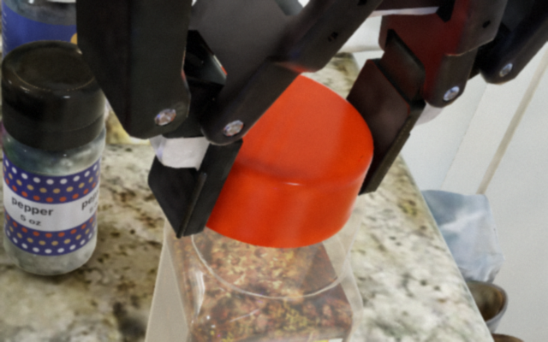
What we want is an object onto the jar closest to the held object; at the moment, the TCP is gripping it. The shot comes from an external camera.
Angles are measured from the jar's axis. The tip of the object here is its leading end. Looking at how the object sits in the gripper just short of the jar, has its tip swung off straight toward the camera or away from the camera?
Its tip has swung 2° toward the camera.
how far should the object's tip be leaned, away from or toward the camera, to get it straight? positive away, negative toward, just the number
+2°
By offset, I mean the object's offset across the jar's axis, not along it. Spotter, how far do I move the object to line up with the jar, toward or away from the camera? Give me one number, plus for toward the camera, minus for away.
-9 mm
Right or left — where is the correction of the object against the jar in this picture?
Right
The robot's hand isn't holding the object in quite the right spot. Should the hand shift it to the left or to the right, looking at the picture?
It should shift it to the right.
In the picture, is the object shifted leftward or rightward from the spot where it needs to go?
It's shifted leftward.
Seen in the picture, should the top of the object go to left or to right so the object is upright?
left
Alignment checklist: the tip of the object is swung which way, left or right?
left
